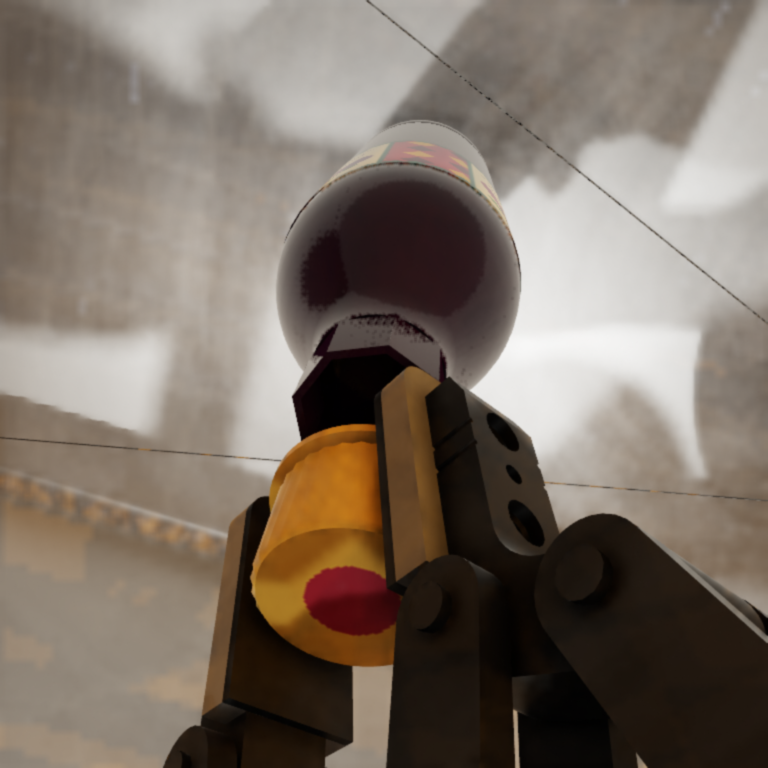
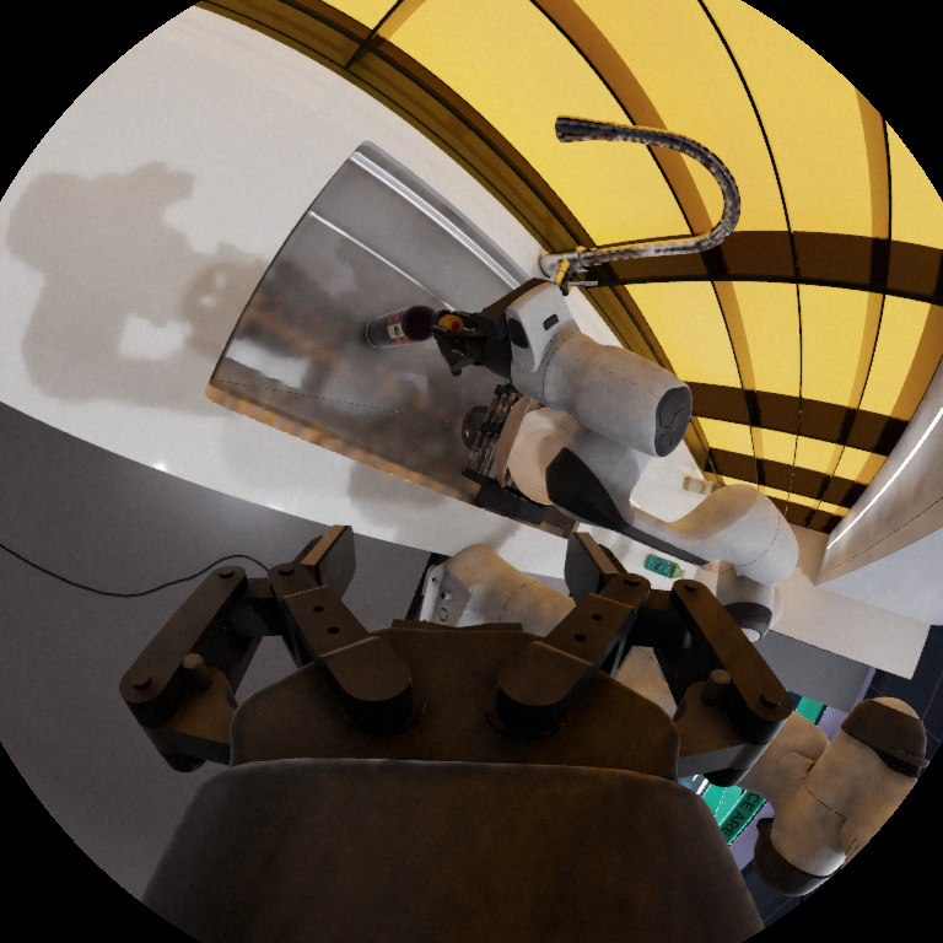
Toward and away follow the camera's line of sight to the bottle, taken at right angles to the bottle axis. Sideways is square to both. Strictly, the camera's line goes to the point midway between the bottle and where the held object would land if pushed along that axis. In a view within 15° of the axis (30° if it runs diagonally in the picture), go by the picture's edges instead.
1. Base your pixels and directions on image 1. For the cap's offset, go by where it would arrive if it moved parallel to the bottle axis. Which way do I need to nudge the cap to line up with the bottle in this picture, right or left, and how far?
Left, 3 mm
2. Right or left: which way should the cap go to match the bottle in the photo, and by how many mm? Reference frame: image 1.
Left, 3 mm
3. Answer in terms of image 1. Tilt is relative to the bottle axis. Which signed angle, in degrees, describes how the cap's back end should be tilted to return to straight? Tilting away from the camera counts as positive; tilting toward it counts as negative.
-9°
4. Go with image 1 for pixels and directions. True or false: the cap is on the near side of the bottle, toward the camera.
False
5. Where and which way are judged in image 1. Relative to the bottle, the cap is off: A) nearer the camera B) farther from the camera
B
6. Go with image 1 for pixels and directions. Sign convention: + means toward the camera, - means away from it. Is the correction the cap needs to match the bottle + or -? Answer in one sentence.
The correction is +.
